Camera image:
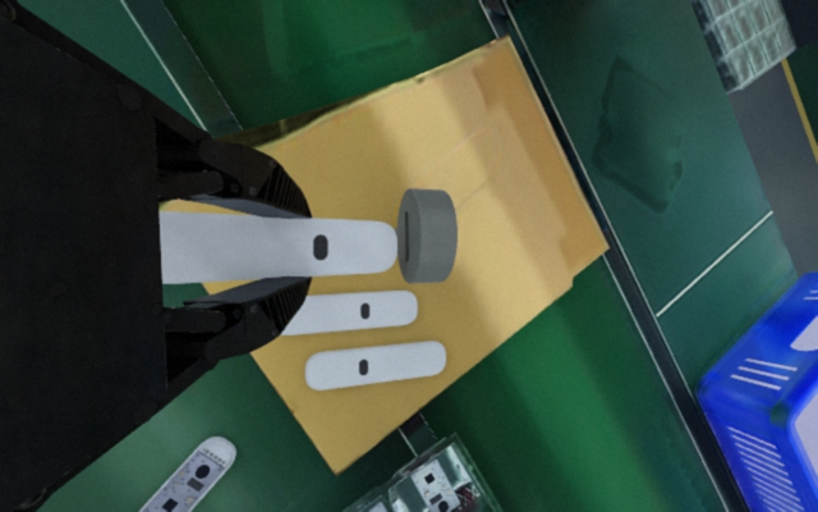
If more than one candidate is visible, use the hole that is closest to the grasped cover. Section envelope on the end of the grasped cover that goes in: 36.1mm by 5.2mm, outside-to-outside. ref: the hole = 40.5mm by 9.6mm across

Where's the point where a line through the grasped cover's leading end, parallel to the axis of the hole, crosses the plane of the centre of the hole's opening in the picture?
(408, 246)
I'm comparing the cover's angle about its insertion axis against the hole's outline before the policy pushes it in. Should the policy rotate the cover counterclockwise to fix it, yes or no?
Yes.
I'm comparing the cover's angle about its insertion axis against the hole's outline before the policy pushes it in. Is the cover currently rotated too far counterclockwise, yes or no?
No.
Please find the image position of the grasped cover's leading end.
(397, 247)
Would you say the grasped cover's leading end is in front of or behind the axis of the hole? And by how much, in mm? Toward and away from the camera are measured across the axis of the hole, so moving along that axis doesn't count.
Unclear from this view: somewhere between 10.0 mm in front and 7.0 mm behind. I'd look again from closer, or from another side.
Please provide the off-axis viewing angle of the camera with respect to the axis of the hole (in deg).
75°
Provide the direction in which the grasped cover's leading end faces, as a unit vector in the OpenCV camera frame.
[0.86, -0.02, 0.51]
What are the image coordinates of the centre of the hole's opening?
(407, 236)
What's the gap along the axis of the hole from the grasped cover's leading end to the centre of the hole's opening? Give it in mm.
8.8 mm
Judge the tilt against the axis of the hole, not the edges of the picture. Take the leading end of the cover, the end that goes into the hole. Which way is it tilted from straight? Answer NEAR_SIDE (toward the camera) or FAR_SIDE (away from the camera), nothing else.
FAR_SIDE
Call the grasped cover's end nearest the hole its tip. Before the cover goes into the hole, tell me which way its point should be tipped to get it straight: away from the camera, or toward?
Toward
